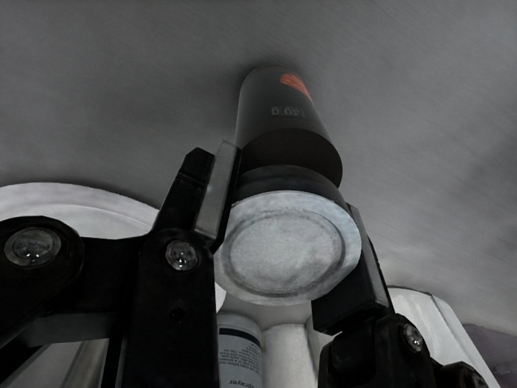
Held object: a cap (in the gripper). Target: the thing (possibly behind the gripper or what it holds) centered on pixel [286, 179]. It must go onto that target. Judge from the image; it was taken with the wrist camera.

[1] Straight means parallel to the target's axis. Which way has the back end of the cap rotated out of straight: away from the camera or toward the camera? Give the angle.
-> Toward the camera, 4°
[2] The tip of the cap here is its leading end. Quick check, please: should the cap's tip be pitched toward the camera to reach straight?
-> Yes
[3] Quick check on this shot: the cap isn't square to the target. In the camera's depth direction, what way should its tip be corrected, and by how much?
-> Toward the camera, 4°
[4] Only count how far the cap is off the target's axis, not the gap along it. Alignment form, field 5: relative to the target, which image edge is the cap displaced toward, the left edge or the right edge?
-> Left edge
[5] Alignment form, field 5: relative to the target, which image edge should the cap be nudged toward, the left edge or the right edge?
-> Right edge
